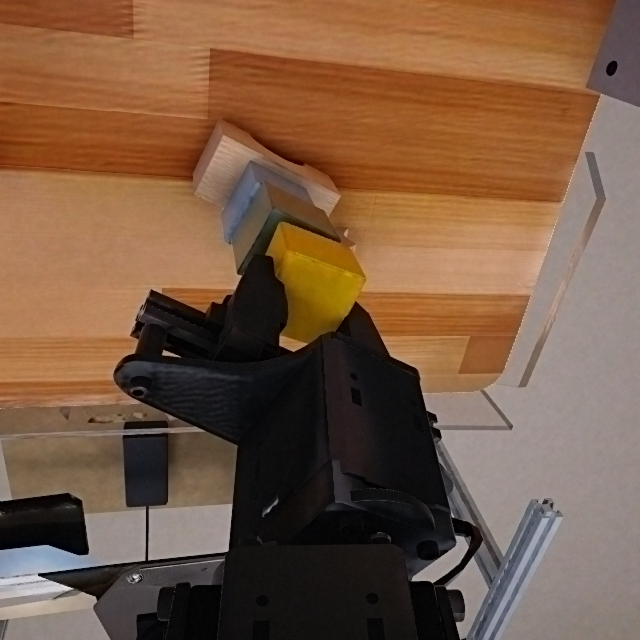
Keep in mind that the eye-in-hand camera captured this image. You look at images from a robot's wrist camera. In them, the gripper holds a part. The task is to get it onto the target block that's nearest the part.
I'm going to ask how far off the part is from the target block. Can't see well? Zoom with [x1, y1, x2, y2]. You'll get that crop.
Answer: [200, 170, 400, 370]
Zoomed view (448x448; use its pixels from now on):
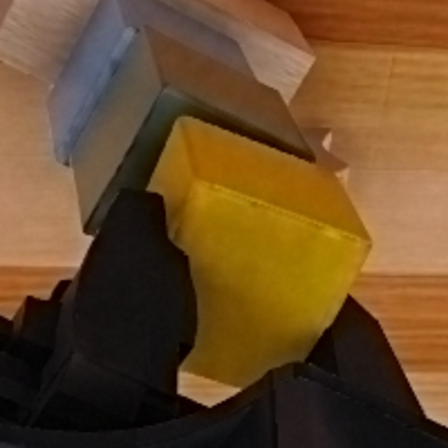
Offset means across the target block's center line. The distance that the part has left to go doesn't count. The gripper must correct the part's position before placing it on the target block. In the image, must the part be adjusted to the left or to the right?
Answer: To the left
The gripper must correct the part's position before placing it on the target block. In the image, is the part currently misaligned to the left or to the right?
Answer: To the right
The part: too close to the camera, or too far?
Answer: Too far
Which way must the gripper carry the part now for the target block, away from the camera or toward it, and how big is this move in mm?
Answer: Toward the camera, 3.1 mm.
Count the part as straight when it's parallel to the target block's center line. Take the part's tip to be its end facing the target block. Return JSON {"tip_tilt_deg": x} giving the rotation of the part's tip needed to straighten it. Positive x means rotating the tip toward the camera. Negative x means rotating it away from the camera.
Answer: {"tip_tilt_deg": 5}
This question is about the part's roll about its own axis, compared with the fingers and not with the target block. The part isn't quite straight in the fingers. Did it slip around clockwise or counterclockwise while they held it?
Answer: It slipped around counterclockwise, 7 degrees.
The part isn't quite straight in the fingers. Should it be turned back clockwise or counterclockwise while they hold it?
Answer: It should be turned back clockwise, 7 degrees.
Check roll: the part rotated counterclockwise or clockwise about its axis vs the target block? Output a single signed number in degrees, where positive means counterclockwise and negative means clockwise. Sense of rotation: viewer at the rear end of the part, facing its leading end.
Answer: 6
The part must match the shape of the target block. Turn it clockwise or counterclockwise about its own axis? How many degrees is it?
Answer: 6° clockwise
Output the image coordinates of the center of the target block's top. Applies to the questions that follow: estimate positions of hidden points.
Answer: (200, 195)
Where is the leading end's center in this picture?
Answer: (223, 219)
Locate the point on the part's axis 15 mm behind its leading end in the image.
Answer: (235, 258)
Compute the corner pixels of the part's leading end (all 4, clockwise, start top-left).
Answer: (178, 110), (336, 170), (263, 318), (110, 267)
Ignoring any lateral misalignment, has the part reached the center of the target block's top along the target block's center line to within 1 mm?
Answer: No
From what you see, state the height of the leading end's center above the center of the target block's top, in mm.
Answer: 4.5
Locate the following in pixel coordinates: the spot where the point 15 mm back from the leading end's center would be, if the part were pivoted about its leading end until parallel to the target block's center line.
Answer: (239, 263)
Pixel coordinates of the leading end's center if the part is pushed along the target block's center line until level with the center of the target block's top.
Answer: (218, 207)
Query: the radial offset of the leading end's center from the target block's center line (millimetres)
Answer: 3.8
